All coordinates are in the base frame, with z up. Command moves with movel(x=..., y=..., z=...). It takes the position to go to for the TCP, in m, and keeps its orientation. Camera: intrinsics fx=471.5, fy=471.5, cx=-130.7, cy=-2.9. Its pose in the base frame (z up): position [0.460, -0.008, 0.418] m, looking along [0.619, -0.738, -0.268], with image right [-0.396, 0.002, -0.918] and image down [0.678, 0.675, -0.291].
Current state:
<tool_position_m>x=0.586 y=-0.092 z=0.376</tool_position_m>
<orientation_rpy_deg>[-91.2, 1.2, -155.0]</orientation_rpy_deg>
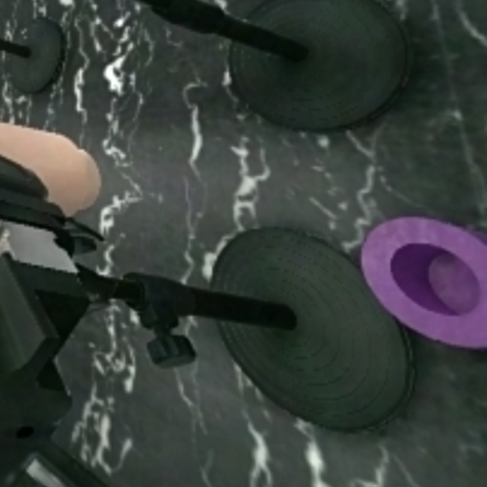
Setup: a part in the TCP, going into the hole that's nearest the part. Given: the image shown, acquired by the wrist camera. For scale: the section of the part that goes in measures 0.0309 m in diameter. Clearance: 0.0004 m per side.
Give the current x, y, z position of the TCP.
x=0.586 y=-0.092 z=0.376
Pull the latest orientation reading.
[-91.2, 1.2, -155.0]
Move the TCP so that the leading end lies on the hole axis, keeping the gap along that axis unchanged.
movel(x=0.589, y=-0.085, z=0.376)
